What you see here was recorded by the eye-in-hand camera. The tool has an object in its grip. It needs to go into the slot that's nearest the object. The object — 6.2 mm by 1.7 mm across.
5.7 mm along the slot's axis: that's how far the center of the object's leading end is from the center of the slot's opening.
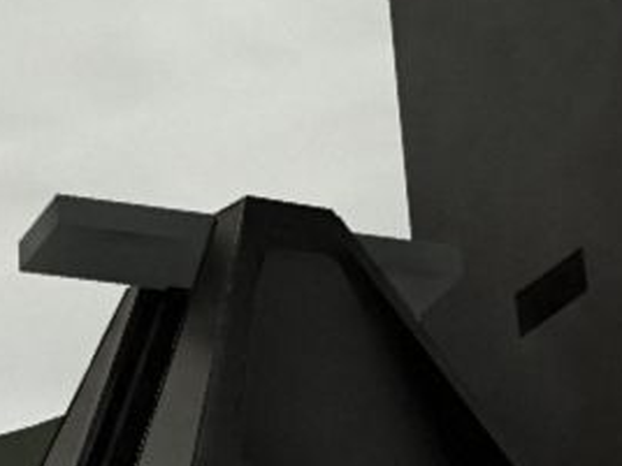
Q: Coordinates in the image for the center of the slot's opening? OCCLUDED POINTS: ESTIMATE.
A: (550, 292)
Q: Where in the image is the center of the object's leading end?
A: (438, 284)
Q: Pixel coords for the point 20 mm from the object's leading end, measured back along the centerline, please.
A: (97, 242)
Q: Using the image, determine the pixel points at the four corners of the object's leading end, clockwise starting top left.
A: (409, 291), (464, 246), (468, 275), (412, 320)
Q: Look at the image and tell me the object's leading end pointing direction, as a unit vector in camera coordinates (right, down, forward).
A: [0.87, 0.18, 0.46]
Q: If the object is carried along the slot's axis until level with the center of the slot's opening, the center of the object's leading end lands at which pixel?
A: (528, 295)
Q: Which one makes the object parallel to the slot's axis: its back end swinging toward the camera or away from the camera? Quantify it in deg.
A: away, 1°
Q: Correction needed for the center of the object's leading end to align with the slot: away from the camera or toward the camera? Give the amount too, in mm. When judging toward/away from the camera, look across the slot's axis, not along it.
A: toward, 2 mm
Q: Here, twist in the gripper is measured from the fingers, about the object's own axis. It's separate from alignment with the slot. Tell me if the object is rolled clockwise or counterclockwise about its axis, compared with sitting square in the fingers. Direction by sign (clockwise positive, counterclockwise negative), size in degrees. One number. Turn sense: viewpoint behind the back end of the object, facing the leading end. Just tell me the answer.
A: 0
